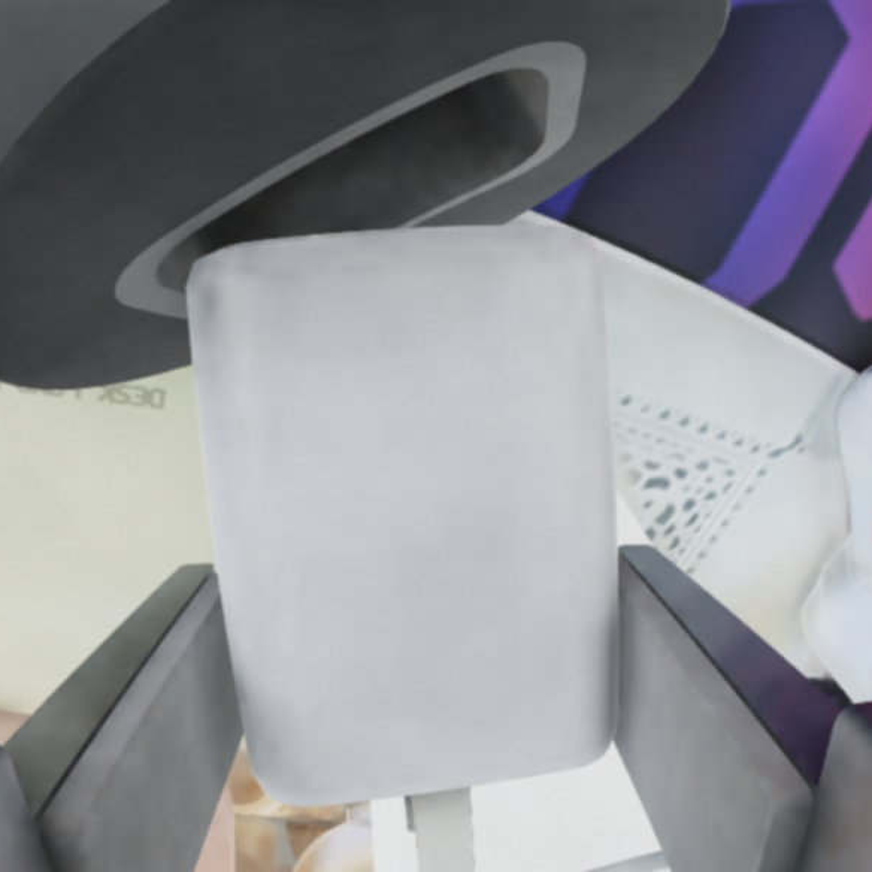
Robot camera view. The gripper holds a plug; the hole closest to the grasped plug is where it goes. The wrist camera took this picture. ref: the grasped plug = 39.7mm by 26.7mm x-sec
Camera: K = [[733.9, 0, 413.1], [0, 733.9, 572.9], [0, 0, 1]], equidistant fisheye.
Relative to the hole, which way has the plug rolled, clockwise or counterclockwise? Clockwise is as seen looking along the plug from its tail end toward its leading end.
clockwise

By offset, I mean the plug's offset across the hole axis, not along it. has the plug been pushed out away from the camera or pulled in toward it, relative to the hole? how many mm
pulled in toward the camera, 3 mm

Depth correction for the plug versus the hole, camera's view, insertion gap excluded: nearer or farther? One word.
farther

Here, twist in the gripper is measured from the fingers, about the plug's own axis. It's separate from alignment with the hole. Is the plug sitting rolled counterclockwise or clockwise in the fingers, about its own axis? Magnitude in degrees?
clockwise, 7°

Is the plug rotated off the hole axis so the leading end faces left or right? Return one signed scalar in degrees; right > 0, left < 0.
22

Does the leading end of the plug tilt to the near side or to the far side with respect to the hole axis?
near side

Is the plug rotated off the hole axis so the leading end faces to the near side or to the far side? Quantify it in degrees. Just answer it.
near side, 3°

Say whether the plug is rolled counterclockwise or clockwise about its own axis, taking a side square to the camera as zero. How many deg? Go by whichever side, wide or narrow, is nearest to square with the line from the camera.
clockwise, 6°

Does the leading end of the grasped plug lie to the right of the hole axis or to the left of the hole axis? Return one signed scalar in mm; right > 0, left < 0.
0
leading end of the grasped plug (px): (388, 250)
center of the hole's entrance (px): (364, 198)
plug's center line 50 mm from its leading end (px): (427, 709)
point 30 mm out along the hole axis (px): (488, 441)
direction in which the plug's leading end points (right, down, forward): [-0.08, -0.97, -0.24]
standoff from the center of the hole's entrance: 8 mm
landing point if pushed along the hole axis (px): (356, 191)
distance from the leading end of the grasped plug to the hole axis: 3 mm
